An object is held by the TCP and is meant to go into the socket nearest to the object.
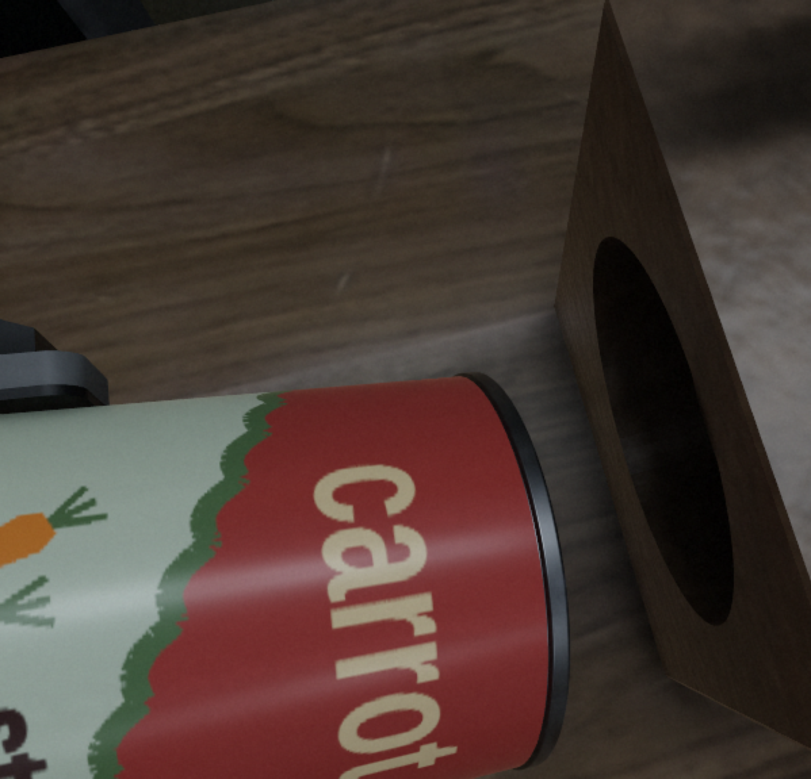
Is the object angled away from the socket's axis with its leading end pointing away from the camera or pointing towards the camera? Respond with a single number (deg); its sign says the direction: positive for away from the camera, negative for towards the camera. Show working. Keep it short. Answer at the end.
If it were straight, the object would be seen about 90° from end-on
It's seen about 73° from end-on
Its rear end leans 90 - 73 = 17° towards the camera, so its leading end points away from the camera
Final answer: 17
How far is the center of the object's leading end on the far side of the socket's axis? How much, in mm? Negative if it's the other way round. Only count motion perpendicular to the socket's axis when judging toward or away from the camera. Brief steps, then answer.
Leading end at [492, 562], socket at [652, 429]
Gap along the axis ≈ 32.4 mm
Pushed straight in, it lands at [670, 512]
Its miss has a component of 6.2 px away from the camera
Scale that way ≈ 1.22 px/mm
Offset = 6.2 / 1.22 = 5.1 mm
Final answer: 5.1
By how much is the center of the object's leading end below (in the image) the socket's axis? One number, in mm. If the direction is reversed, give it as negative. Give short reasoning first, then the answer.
Leading end at [492, 562], socket at [652, 429]
Gap along the axis ≈ 32.4 mm
Pushed straight in, it lands at [670, 512]
Its miss has a component of 84.1 px down in the image
Scale that way ≈ 5.8 px/mm
Offset = 84.1 / 5.8 = 14.5 mm
Final answer: 14.5
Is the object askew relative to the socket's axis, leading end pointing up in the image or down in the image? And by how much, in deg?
Down, 7 degrees
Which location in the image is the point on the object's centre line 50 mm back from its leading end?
[181, 613]
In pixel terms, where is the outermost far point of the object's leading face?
[444, 561]
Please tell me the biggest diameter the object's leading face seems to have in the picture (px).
398 px
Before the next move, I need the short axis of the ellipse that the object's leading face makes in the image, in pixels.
118 px
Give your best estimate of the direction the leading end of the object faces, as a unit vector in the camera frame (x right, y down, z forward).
[0.93, -0.08, 0.35]
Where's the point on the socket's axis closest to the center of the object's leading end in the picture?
[470, 479]
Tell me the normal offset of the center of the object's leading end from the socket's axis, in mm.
15.4 mm
